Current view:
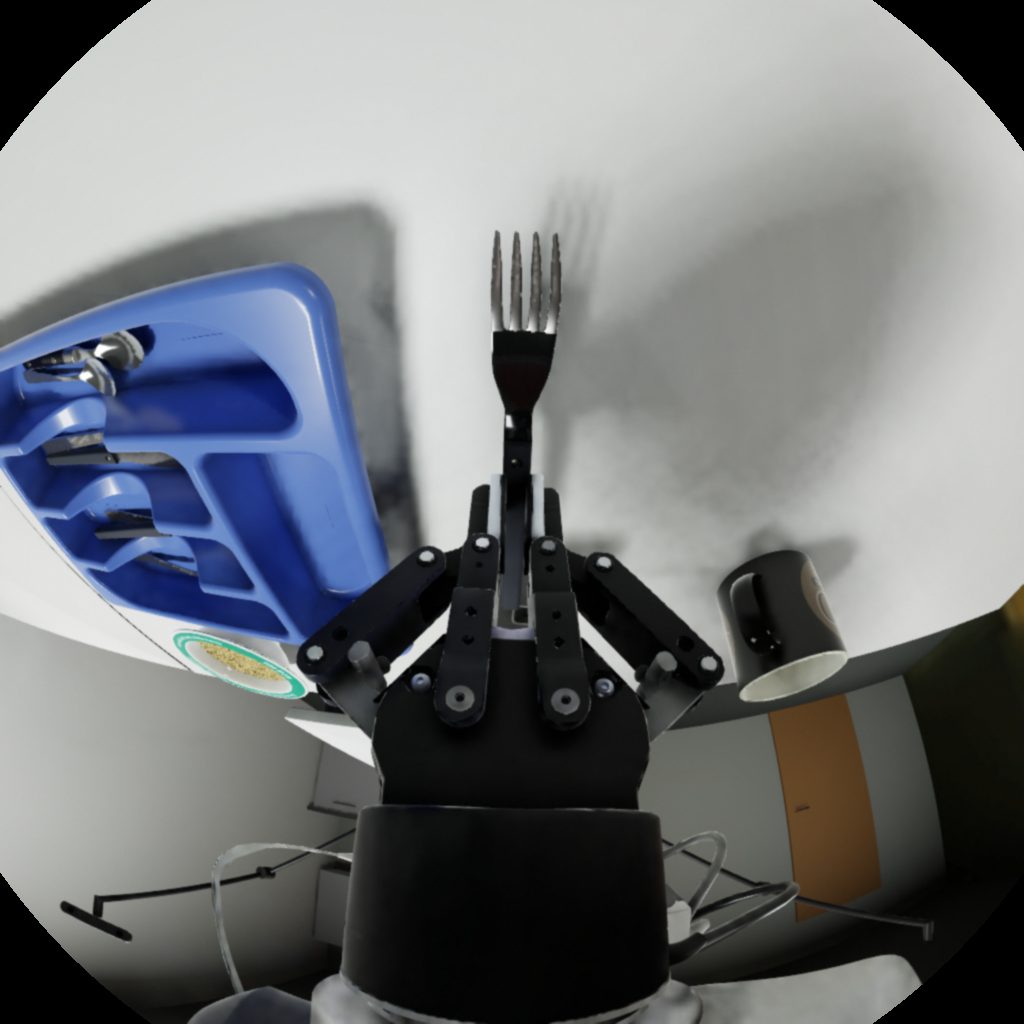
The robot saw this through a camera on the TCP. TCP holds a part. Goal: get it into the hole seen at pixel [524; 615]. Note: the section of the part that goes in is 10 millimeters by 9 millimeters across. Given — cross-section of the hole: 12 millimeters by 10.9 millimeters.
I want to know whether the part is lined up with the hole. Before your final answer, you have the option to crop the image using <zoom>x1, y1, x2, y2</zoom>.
<zoom>450, 560, 550, 660</zoom>
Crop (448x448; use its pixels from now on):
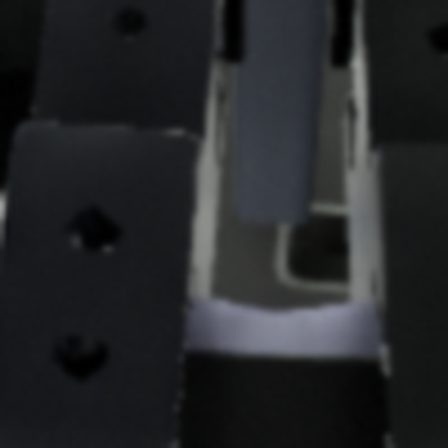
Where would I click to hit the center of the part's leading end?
(273, 198)
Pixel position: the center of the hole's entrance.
(332, 247)
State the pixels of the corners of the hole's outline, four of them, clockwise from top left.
(291, 209), (378, 217), (373, 286), (284, 278)
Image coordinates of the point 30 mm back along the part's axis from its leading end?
(280, 49)
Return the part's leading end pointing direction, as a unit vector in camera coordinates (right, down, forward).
[-0.03, 0.73, 0.68]
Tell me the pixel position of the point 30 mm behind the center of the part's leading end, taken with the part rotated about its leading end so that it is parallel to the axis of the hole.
(280, 64)
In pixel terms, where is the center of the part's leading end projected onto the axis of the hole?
(337, 190)
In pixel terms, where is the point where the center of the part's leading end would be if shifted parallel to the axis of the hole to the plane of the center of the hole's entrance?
(271, 255)
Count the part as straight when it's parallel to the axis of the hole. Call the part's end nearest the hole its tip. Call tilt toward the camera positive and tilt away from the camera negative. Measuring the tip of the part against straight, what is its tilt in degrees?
+4°
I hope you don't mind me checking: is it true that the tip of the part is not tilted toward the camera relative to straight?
No
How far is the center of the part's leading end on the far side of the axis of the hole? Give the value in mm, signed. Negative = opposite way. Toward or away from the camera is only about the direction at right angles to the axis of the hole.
-2
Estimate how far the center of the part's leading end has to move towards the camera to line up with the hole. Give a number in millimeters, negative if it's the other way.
-2
